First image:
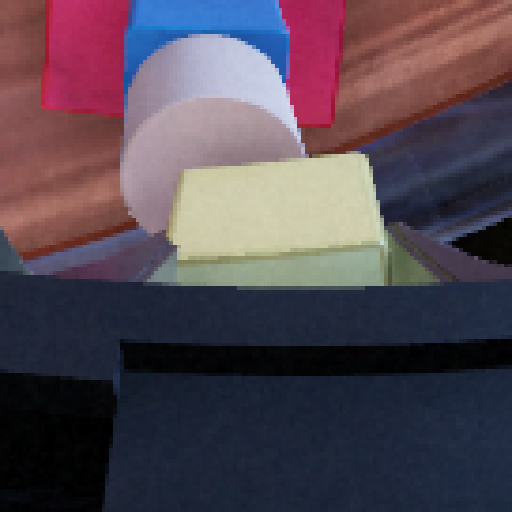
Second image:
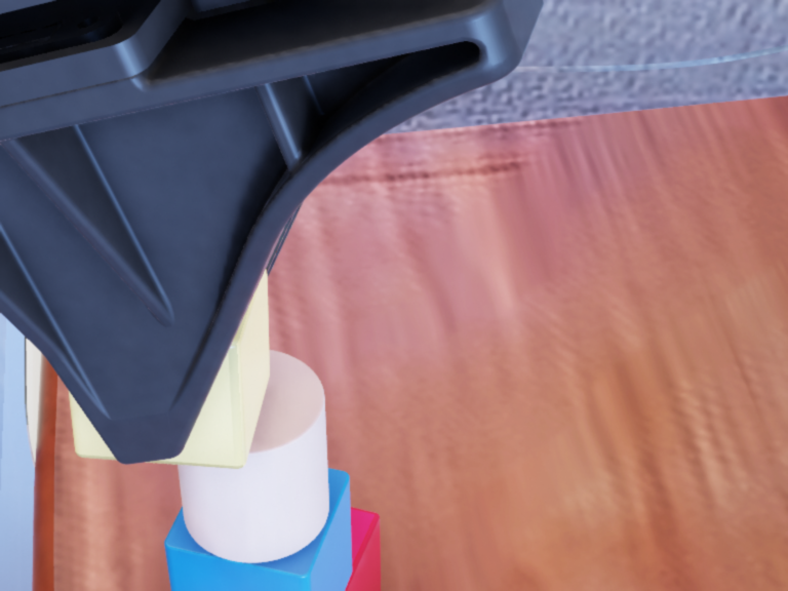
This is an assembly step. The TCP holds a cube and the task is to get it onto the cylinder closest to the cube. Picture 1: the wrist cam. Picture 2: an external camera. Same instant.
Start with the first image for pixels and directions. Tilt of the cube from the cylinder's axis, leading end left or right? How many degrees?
Right, 5.9°
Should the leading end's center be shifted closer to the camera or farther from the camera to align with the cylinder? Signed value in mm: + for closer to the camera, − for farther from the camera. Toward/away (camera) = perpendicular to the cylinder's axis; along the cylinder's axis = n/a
11.8
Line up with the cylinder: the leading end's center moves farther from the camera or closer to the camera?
Closer
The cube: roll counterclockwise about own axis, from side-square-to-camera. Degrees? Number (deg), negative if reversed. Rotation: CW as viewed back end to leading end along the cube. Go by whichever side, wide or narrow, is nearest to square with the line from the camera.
7.0
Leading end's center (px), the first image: (282, 244)
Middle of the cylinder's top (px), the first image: (215, 179)
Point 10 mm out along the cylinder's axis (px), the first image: (218, 209)
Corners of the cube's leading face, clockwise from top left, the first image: (174, 167), (366, 147), (386, 312), (204, 330)
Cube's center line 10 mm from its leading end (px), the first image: (283, 277)
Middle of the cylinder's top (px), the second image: (247, 398)
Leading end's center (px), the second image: (175, 415)
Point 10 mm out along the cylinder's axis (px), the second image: (244, 359)
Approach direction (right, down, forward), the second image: [0.01, 0.76, 0.65]
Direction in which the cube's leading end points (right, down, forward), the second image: [-0.01, 0.82, 0.57]
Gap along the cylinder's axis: 3.0 mm
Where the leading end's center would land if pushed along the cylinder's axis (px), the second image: (176, 426)
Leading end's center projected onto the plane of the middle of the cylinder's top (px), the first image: (280, 235)
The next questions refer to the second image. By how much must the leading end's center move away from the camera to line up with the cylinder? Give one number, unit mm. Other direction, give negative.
5.5
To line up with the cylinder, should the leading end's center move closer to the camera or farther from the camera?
Farther
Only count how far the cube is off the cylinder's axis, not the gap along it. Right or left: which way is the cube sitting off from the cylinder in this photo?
left
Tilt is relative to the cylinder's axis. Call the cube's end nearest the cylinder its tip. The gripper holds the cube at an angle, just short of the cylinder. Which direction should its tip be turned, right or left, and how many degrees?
Right, 1.7 degrees
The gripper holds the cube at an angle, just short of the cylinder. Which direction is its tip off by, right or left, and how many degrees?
Left, 1.7 degrees
